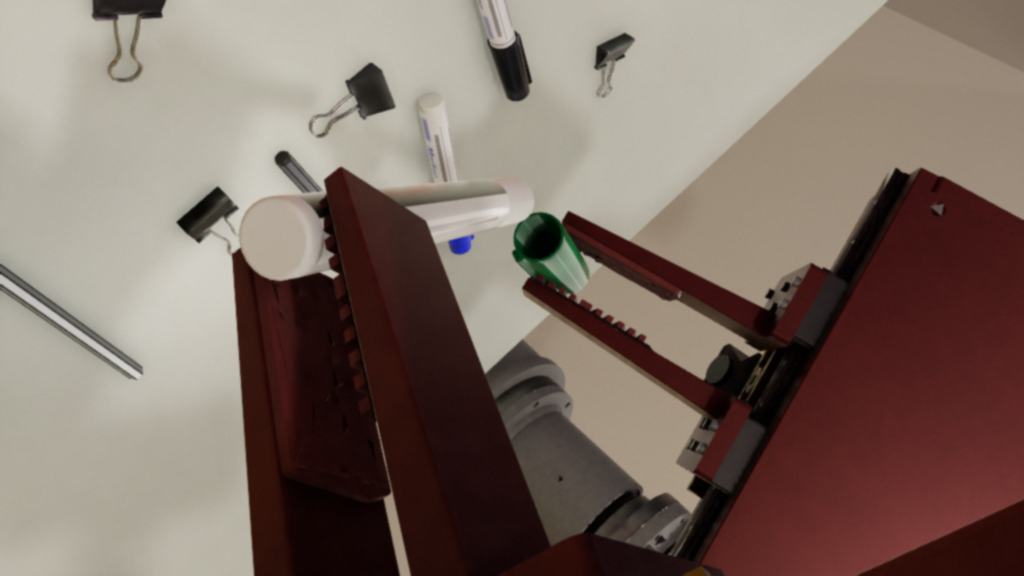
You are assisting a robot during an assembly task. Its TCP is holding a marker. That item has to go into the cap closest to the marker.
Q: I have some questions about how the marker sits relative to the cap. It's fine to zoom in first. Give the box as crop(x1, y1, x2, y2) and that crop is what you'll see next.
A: crop(370, 90, 590, 310)
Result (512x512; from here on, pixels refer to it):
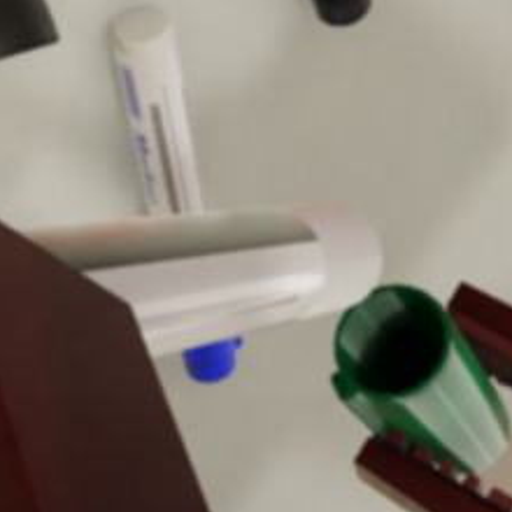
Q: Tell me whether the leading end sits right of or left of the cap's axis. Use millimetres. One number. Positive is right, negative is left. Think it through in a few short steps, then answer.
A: Leading end at [333, 256], cap at [391, 341]
Gap along the axis ≈ 15.8 mm
Pushed straight in, it lands at [367, 298]
Its miss has a component of 23.7 px left
Scale that way ≈ 7.36 px/mm
Offset = 23.7 / 7.36 = 3.2 mm
Answer: -3.2
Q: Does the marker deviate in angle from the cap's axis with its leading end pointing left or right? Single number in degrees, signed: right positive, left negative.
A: 2
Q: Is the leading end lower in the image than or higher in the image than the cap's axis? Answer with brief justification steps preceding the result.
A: Leading end at [333, 256], cap at [391, 341]
Gap along the axis ≈ 15.8 mm
Pushed straight in, it lands at [367, 298]
Its miss has a component of 45.2 px up in the image
Scale that way ≈ 7.18 px/mm
Offset = 45.2 / 7.18 = 6.3 mm
Answer: higher
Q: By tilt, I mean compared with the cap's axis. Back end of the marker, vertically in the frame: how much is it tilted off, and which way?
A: 23°, down
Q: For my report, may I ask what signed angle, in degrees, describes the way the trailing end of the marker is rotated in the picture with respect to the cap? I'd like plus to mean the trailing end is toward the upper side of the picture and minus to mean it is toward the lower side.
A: -23°
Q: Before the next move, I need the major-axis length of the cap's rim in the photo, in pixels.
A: 110 px
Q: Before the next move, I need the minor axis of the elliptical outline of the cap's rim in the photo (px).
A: 100 px
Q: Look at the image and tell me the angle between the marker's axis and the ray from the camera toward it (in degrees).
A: 18°
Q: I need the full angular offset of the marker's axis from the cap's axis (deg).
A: 23°
